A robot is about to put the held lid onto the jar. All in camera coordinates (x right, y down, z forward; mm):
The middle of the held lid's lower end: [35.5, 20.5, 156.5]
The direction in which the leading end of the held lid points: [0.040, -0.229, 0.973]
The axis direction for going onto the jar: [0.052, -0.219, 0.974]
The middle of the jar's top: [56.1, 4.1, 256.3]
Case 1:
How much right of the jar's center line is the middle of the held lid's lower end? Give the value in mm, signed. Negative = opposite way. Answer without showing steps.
-15
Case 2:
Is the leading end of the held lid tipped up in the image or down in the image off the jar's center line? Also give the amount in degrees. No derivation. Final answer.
1° up
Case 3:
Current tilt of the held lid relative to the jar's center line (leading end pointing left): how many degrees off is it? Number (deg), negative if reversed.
1
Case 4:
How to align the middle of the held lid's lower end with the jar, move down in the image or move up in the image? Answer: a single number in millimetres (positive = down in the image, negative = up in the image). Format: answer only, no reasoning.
6
